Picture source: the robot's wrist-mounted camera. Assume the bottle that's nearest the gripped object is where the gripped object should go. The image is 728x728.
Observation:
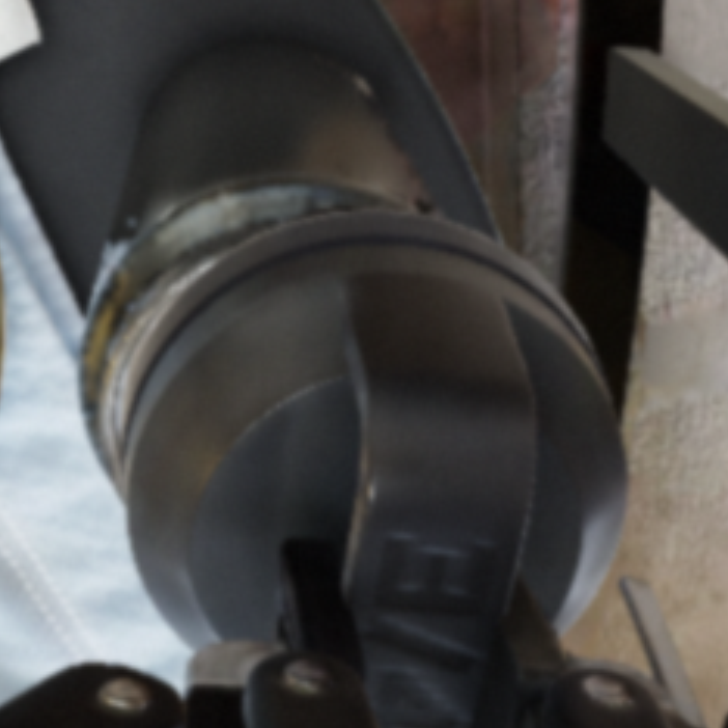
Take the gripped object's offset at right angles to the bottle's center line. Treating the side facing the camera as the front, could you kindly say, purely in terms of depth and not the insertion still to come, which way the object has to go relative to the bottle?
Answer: Toward the back
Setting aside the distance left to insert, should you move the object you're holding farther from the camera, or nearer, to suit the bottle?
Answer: Farther
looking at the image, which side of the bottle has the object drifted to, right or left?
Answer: right
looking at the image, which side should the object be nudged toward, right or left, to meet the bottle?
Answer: left
